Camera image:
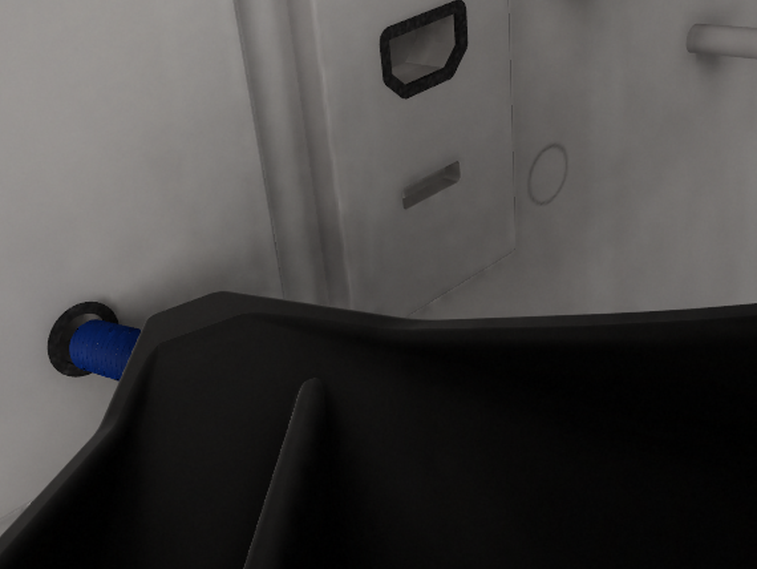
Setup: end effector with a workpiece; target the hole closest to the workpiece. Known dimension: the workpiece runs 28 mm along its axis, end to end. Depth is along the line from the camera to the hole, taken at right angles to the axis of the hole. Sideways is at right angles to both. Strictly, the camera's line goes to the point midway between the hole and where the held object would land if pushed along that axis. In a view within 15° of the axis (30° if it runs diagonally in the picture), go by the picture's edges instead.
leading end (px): (91, 344)
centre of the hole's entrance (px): (84, 339)
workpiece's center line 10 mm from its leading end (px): (128, 354)
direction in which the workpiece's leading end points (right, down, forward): [-0.64, -0.05, 0.77]
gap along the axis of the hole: 2 mm
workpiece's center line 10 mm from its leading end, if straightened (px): (122, 369)
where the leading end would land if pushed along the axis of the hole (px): (84, 339)
